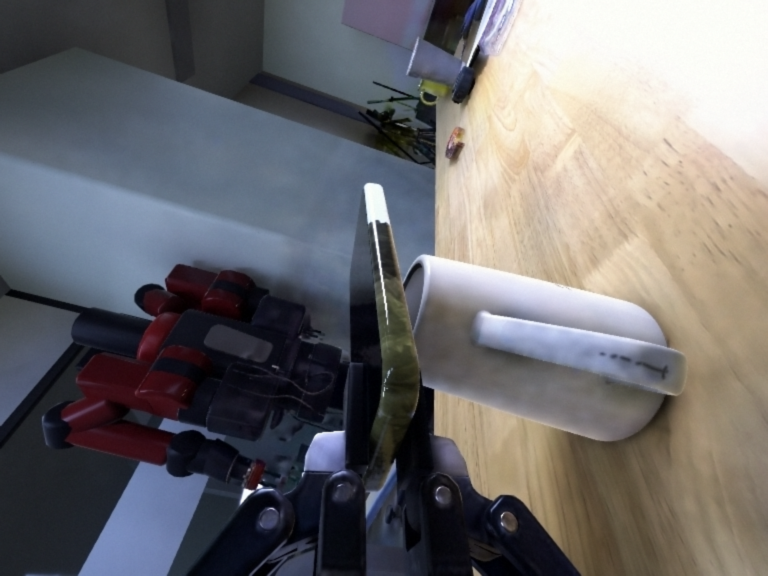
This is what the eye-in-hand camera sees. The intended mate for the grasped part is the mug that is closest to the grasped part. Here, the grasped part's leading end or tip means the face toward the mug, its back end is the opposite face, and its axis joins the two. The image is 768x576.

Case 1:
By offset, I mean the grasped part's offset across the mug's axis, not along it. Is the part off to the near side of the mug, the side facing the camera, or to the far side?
near
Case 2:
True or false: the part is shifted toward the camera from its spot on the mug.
True
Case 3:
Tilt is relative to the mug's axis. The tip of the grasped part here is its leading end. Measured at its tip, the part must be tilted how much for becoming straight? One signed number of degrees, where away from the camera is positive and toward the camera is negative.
-2°
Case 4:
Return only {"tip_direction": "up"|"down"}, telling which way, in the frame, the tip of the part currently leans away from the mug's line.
{"tip_direction": "up"}
